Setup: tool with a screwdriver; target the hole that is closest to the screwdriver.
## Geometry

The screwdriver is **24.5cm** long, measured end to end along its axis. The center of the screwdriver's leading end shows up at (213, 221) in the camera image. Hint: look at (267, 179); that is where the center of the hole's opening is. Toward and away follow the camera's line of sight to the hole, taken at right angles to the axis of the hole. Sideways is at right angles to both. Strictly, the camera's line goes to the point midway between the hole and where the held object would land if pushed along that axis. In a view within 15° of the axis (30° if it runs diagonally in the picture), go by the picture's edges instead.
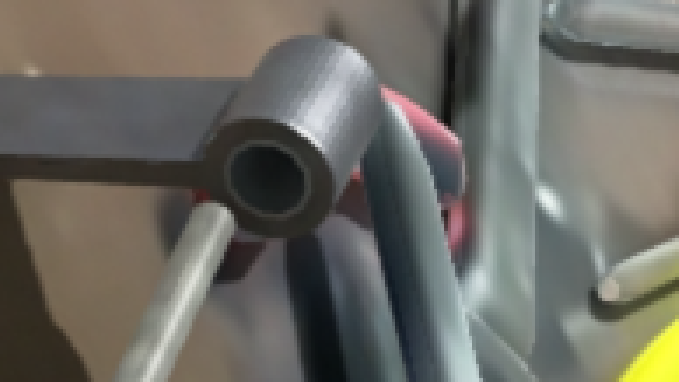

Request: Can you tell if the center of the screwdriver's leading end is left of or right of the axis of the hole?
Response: left
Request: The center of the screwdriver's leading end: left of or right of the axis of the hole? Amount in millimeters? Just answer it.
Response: 2.7 mm left
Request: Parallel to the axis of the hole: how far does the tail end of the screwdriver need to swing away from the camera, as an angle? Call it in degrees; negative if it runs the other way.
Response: 0
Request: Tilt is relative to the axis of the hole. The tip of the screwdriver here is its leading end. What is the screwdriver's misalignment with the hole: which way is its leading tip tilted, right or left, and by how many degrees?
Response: Left, 4 degrees
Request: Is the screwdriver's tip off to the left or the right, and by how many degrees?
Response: The left, 4°
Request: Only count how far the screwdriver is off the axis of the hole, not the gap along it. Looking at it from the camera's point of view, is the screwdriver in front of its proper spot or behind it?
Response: behind
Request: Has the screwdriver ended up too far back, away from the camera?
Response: Yes
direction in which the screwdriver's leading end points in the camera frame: [0.27, -0.57, 0.78]
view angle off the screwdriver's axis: 37°
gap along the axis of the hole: 8.5 mm
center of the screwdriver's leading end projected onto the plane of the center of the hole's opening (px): (237, 183)
